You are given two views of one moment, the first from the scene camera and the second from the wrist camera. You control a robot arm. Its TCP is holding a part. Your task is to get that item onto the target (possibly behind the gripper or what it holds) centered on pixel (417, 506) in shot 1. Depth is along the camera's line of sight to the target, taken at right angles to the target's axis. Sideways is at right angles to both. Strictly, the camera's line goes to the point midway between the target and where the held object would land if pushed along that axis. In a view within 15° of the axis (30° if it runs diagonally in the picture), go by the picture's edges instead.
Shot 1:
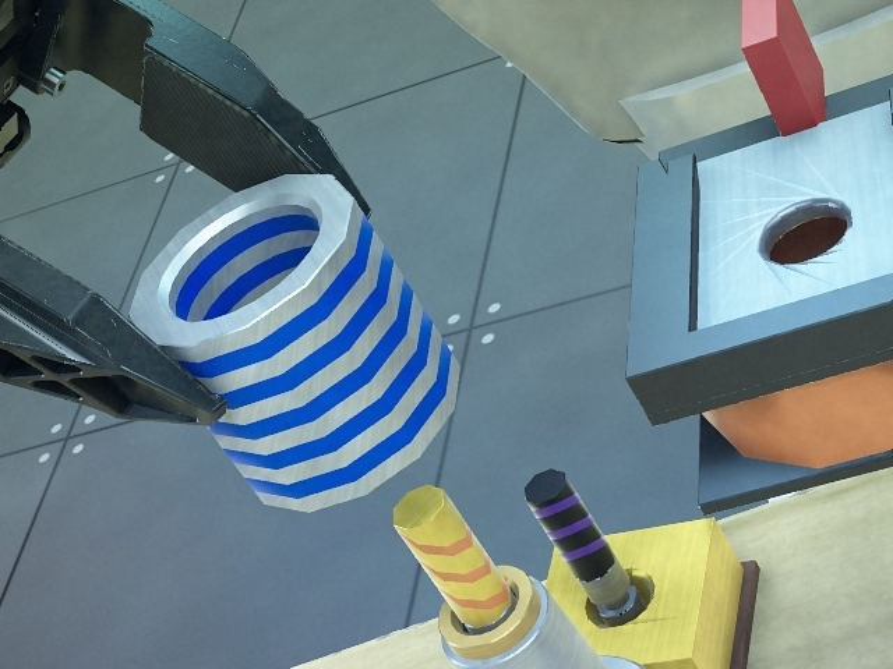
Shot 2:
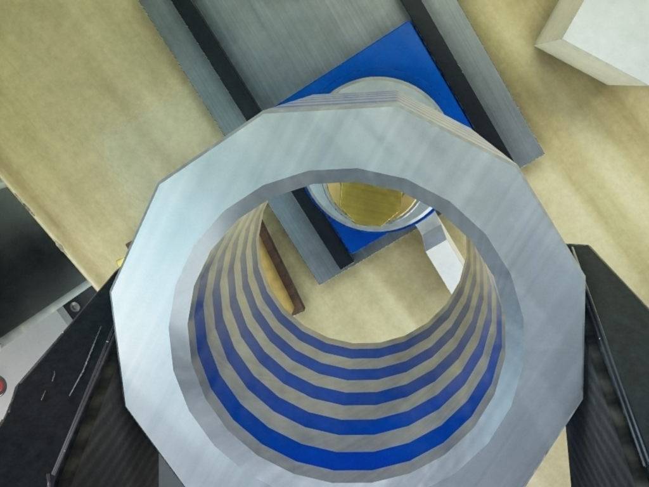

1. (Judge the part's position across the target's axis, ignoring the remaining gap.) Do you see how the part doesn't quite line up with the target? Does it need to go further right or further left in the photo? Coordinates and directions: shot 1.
It needs to go further right.

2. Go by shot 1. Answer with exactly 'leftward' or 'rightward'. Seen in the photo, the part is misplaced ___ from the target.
leftward

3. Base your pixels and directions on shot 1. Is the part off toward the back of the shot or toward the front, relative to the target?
Toward the back

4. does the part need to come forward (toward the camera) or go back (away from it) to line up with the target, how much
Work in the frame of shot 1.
forward, 4 mm

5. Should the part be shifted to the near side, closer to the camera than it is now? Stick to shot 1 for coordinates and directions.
Yes
